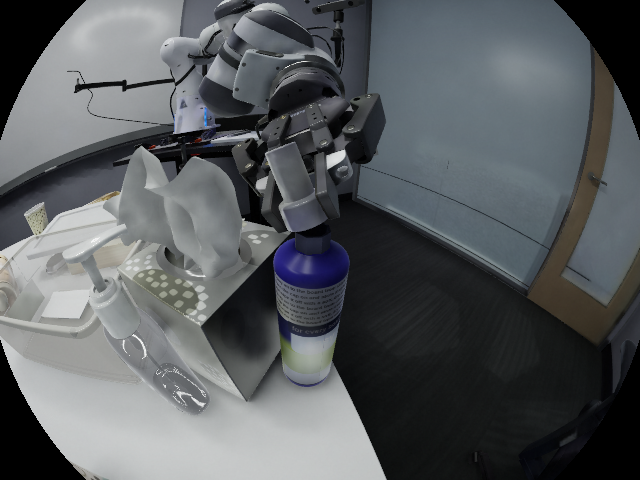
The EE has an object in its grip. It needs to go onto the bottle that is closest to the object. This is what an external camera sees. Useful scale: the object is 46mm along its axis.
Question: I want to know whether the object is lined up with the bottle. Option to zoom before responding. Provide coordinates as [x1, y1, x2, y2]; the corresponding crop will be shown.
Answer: [220, 120, 370, 270]
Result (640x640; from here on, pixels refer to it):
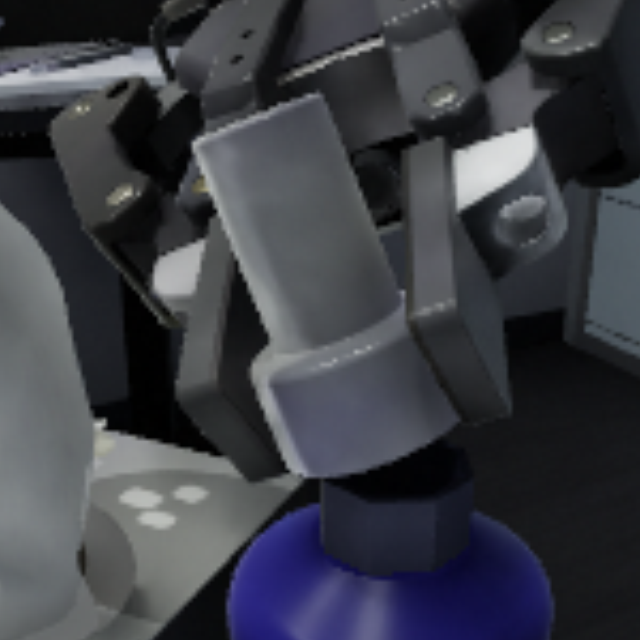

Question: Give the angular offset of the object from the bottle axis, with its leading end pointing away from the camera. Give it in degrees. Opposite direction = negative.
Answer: -4.0

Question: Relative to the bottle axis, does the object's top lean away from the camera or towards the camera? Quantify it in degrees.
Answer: away, 4.0 degrees

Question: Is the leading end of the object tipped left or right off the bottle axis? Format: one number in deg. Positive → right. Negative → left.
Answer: +22.0
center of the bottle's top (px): (395, 463)
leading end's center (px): (379, 426)
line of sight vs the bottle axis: 61.7 degrees
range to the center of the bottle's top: 14.2 cm
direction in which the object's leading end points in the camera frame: [0.33, 0.84, 0.44]
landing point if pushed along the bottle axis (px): (378, 463)
